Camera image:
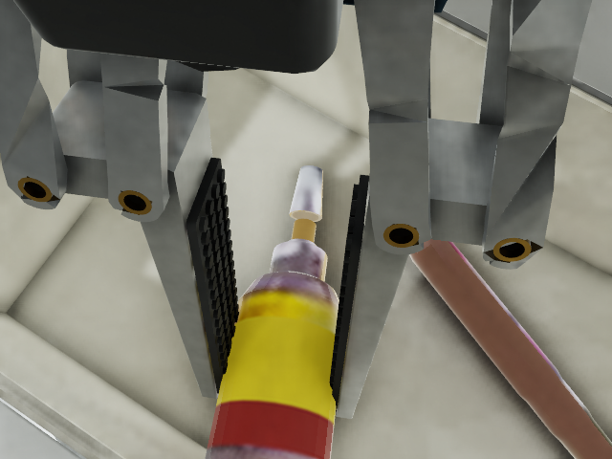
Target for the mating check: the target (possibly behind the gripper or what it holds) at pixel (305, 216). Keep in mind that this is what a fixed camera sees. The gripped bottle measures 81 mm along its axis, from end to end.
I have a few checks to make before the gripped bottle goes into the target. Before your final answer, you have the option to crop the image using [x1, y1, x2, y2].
[240, 190, 380, 330]
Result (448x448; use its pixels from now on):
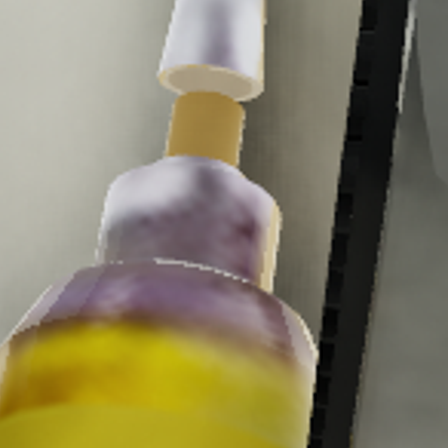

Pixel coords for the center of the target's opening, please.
(210, 83)

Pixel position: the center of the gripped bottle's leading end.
(208, 110)

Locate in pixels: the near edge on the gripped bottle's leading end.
(211, 91)

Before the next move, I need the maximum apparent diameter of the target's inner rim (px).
86

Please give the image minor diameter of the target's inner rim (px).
28

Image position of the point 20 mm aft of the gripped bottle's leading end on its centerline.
(181, 281)

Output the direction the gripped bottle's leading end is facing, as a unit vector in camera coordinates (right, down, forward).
[0.13, -0.84, 0.53]

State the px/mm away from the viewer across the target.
3.3

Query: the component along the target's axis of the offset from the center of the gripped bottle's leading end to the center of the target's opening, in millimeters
2

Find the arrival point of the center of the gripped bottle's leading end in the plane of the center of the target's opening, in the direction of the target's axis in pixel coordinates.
(210, 96)

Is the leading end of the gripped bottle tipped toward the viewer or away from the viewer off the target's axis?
Away

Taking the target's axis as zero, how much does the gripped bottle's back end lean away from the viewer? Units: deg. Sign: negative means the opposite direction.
-14

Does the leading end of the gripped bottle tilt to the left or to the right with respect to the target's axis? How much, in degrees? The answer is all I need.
1° right

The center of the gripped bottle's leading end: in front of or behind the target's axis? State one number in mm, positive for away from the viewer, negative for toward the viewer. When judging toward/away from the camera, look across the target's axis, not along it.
4

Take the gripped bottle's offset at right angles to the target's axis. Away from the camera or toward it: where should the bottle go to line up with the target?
Toward it

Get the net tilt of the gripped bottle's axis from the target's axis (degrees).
14
